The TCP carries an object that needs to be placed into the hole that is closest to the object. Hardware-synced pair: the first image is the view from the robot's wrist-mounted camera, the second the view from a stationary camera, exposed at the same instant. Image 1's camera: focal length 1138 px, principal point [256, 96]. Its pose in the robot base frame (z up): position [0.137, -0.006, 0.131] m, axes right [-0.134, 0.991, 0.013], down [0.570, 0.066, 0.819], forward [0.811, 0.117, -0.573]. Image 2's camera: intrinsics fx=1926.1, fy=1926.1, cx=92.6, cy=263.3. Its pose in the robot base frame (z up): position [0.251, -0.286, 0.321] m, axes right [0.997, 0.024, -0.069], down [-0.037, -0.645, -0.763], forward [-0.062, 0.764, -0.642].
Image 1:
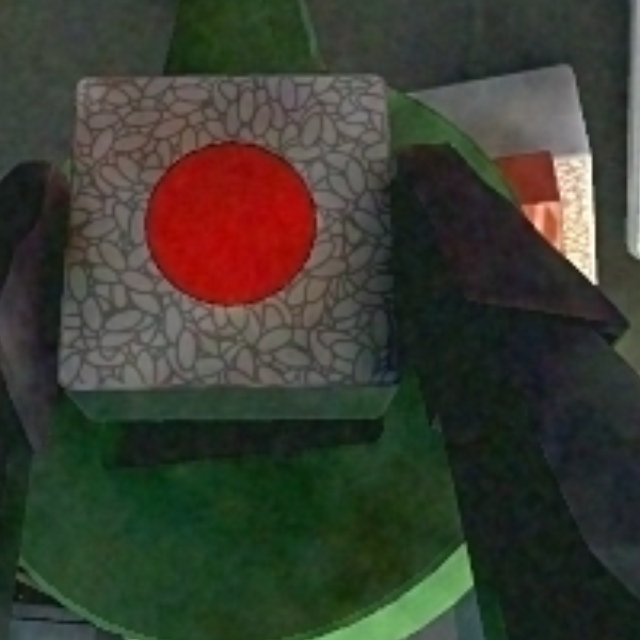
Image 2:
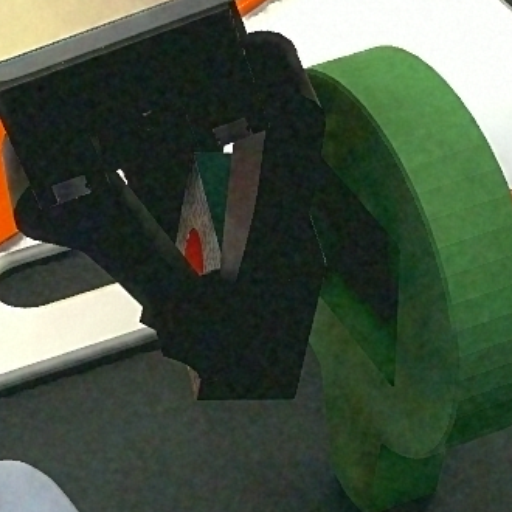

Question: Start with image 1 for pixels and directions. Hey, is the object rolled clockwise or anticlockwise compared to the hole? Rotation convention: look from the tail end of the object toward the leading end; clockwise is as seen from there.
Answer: clockwise
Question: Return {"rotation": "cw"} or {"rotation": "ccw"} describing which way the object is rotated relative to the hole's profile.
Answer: {"rotation": "cw"}
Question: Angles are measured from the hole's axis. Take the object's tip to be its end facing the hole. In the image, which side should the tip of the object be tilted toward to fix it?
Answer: Right
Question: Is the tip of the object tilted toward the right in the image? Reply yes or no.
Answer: no
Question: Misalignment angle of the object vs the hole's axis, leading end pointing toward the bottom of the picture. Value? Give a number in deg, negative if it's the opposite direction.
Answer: -9.8
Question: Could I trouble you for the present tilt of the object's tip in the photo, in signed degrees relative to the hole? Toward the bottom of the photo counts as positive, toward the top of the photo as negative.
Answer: -9.8°
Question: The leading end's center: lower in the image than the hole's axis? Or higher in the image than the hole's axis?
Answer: higher
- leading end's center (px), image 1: [235, 273]
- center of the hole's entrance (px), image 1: [236, 318]
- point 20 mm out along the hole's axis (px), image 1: [189, 252]
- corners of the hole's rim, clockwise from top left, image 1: [115, 217], [362, 177], [384, 440], [99, 471]
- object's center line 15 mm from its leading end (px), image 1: [232, 236]
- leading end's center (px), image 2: [292, 275]
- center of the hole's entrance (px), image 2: [351, 265]
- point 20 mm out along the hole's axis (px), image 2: [262, 295]
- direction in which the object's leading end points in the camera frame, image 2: [0.99, 0.00, 0.16]
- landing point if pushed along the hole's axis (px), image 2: [343, 259]
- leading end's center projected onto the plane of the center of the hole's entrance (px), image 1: [260, 310]
